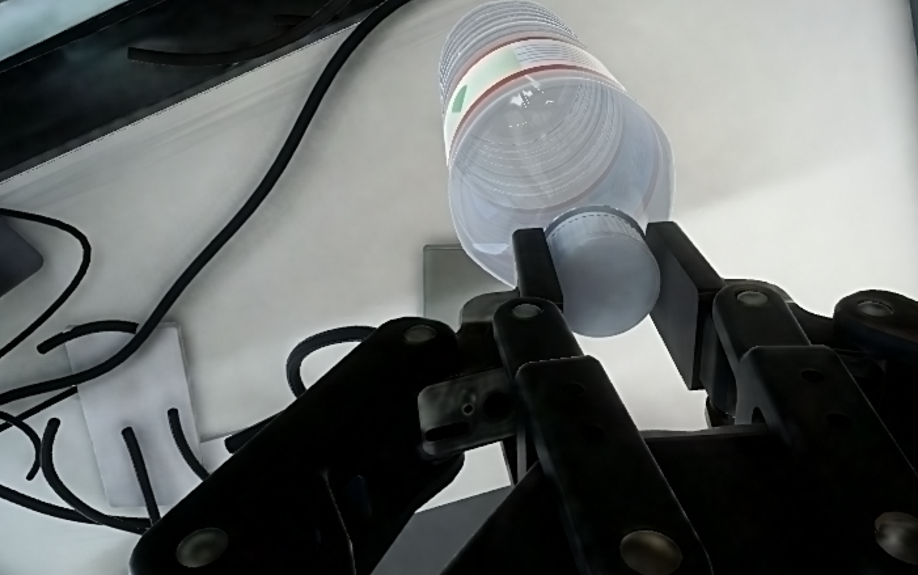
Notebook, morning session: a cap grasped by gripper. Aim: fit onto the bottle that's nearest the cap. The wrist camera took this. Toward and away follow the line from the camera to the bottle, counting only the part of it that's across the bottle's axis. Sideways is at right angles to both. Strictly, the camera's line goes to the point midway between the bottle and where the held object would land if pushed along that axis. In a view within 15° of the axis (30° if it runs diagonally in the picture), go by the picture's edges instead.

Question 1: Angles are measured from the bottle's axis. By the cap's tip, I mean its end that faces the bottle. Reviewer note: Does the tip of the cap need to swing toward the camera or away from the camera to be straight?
The tip needs to swing 6° toward the camera.
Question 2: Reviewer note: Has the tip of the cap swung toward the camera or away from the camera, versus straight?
The tip has swung 6° away from the camera.
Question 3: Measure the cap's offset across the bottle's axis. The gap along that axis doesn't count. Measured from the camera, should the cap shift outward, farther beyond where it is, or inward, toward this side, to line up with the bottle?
Outward
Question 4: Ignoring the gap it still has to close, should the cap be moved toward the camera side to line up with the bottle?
No
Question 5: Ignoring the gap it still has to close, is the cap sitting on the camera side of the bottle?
Yes
